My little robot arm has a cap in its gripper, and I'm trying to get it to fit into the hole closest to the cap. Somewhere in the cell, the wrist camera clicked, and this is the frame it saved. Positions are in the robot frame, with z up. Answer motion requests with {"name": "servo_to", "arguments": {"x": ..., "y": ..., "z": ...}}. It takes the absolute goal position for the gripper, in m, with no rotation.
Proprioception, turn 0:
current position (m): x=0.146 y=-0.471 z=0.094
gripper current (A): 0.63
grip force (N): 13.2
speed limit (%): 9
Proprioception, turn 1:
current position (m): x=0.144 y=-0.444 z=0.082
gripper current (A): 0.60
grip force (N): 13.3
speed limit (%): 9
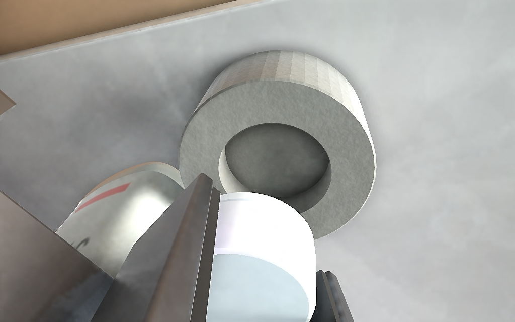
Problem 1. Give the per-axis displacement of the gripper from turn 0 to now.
x=-0.002 y=0.027 z=-0.012
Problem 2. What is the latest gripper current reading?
0.60 A
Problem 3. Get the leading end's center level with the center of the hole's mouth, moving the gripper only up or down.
{"name": "servo_to", "arguments": {"x": 0.144, "y": -0.444, "z": 0.054}}
